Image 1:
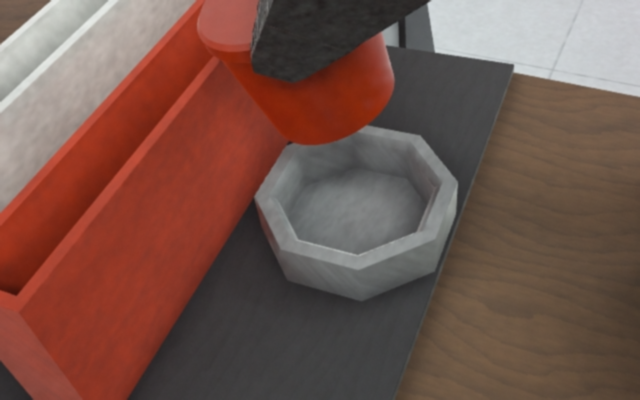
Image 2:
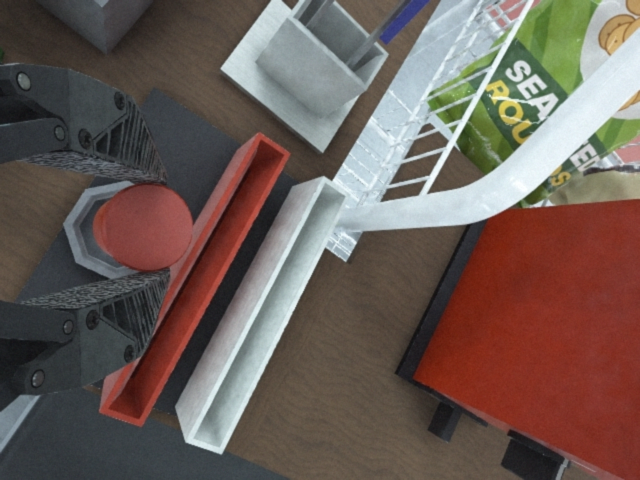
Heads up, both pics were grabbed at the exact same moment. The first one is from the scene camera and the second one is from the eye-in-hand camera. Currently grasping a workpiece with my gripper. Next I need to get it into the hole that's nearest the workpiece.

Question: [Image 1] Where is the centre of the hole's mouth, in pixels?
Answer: [354, 188]

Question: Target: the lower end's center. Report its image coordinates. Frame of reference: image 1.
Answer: [333, 98]

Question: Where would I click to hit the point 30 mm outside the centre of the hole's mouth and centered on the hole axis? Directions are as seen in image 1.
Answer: [346, 107]

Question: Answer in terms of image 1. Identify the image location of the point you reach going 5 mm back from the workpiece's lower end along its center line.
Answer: [326, 84]

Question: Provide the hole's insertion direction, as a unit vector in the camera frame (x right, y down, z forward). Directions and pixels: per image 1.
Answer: [0.10, 0.68, 0.73]

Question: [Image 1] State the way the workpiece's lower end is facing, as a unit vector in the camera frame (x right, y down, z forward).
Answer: [0.38, 0.62, 0.68]

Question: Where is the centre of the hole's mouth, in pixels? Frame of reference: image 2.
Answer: [121, 230]

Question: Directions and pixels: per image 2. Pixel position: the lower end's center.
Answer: [127, 227]

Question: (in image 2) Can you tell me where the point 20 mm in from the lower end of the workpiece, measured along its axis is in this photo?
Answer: [140, 227]

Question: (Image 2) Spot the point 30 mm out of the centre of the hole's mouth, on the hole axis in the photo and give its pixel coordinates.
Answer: [121, 228]

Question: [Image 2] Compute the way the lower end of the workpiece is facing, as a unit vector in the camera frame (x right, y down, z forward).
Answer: [-0.66, -0.02, 0.75]

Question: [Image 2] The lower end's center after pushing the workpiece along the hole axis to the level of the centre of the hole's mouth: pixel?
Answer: [127, 229]

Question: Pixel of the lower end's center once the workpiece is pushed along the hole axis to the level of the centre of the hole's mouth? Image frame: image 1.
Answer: [344, 191]

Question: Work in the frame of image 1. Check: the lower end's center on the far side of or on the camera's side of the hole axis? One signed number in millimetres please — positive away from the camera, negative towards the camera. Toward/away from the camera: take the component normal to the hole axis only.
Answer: -0.5

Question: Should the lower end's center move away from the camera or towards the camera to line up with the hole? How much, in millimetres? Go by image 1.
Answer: 0.5 mm away

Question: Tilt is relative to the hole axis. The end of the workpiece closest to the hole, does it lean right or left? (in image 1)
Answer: It leans right.

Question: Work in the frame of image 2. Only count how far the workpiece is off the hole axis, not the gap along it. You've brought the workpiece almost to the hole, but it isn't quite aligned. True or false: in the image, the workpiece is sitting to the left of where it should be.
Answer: False

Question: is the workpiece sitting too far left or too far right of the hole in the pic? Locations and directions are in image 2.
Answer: too far right

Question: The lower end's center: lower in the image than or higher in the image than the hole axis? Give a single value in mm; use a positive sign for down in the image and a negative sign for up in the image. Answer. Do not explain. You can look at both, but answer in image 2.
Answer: -0.3
